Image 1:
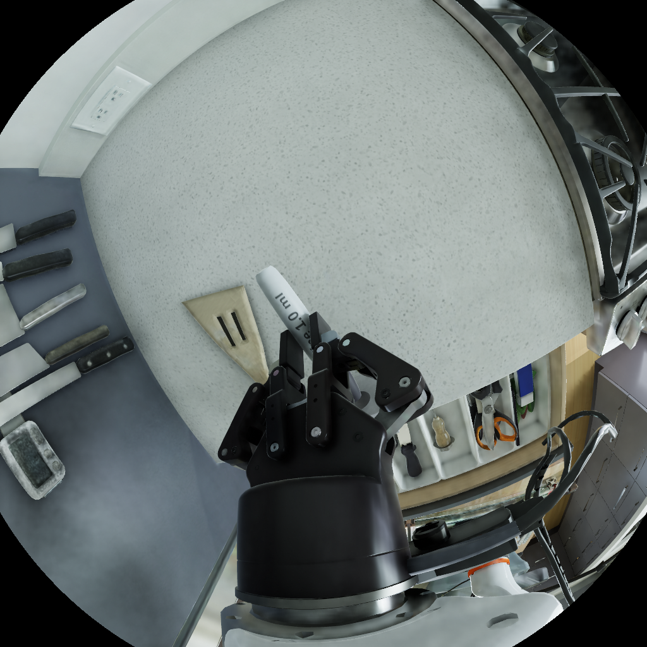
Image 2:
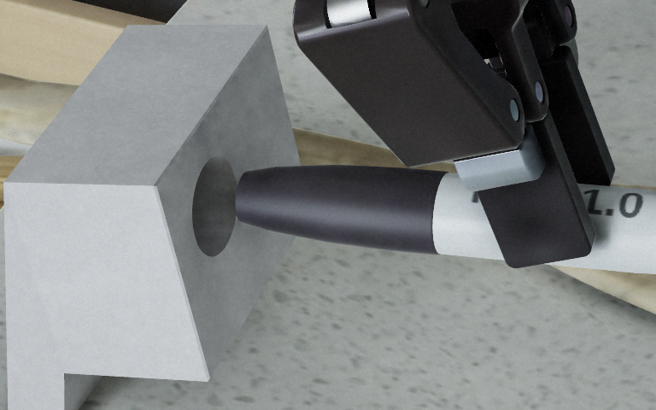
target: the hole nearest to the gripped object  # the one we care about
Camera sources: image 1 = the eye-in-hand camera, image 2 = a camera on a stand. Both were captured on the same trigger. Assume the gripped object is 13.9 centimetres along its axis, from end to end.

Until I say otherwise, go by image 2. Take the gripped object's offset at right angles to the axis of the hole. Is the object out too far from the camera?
No
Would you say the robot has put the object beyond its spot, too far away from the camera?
No
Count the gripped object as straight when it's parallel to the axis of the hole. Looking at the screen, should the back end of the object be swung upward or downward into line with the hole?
upward
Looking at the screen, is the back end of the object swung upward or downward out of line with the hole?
downward
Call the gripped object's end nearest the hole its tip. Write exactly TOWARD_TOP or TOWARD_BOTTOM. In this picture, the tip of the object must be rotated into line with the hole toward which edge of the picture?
TOWARD_BOTTOM
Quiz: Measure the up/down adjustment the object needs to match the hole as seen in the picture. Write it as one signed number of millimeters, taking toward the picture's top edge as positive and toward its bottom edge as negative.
-2.5 mm
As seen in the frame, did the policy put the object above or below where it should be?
Above
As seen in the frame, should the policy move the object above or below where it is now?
Below
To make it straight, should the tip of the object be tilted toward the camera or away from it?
The tip should be tilted 6° away from the camera.
